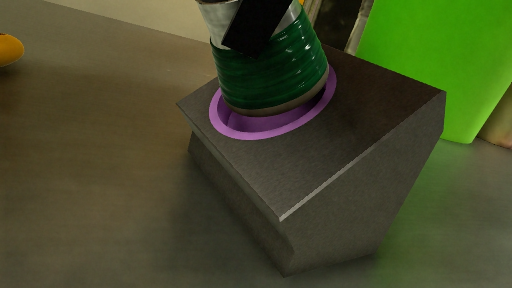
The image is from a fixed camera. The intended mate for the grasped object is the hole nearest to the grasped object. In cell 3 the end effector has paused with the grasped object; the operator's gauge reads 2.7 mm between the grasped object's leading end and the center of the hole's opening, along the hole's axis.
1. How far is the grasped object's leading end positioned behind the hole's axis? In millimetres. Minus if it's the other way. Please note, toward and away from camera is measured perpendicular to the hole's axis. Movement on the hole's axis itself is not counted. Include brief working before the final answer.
Leading end at (274,80), hole at (269,91)
Gap along the axis ≈ 2.7 mm
Pushed straight in, it lands at (275,84)
Its miss has a component of 4.5 px away from the viewer
Scale that way ≈ 1.06 px/mm
Offset = 4.5 / 1.06 = 4.2 mm
Answer: 4.2
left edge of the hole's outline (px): (217,111)
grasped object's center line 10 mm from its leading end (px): (269,64)
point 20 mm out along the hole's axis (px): (257,59)
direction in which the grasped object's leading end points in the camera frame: [0.30, 0.68, 0.67]
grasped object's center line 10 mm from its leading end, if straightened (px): (268,64)
